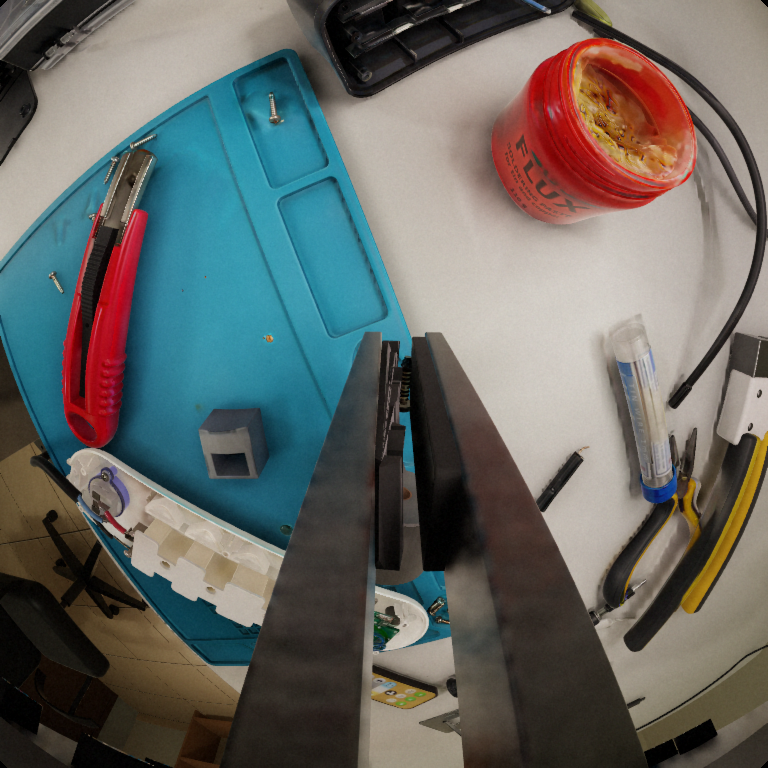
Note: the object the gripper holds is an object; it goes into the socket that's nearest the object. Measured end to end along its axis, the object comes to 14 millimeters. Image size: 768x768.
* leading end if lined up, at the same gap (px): (416,417)
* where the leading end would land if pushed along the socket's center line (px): (384,482)
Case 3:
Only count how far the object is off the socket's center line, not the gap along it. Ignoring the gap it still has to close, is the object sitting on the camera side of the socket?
No
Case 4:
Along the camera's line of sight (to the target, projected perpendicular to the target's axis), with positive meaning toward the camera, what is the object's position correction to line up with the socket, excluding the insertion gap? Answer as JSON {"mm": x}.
{"mm": 3}
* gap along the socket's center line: 21 mm
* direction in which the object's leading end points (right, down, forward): [-0.11, 0.88, 0.46]
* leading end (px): (401,409)
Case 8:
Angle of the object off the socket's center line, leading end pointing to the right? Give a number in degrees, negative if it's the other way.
4
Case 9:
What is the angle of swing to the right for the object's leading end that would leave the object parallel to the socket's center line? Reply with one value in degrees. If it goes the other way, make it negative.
-4
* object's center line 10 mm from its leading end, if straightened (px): (410,369)
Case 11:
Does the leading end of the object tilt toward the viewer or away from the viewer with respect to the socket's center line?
away
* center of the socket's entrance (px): (397,492)
